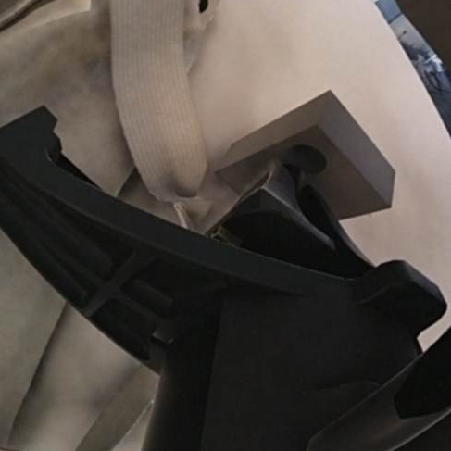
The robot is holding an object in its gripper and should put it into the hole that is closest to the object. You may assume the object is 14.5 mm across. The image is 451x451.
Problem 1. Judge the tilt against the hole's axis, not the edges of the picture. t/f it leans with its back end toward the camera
true
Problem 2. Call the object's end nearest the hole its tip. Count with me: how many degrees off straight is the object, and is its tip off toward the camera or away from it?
8 degrees, away from the camera.
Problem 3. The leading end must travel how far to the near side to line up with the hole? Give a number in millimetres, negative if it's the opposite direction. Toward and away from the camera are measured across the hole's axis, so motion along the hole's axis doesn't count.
10.5
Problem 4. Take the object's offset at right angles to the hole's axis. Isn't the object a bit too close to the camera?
No
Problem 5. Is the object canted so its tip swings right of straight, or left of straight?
Left
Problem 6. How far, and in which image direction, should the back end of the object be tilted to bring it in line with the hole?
4° to the left
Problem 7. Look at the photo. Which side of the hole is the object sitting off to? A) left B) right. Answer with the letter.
A
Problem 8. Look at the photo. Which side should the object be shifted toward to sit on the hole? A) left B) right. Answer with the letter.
B
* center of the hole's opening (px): (306, 160)
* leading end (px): (290, 175)
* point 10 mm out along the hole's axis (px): (300, 176)
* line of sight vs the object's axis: 45°
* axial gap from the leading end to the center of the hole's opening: 3.5 mm
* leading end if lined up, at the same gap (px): (304, 165)
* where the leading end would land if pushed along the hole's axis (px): (292, 169)
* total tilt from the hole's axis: 9°
